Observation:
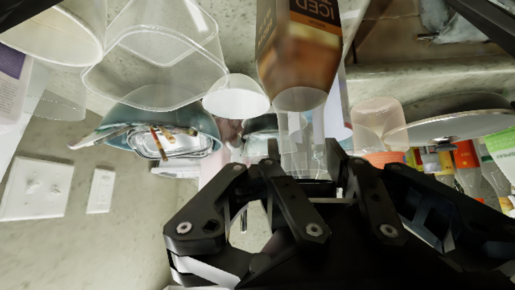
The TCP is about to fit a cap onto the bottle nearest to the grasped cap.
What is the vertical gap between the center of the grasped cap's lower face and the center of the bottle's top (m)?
0.007

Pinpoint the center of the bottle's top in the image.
x=304, y=172

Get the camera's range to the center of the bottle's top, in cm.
16.9 cm

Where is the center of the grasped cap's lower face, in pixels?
x=305, y=180

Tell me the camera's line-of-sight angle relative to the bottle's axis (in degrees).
83

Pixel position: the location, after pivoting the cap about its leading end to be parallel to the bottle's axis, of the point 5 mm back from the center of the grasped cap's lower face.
x=305, y=187

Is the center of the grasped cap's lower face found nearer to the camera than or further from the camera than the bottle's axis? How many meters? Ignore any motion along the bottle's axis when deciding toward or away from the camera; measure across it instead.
Can't tell exactly from this view: probably between 0.019 m nearer and 0.006 m further. I'd look again from closer, or from another side.

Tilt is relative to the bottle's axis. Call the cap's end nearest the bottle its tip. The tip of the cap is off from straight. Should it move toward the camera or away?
away

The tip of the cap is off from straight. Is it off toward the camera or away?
toward
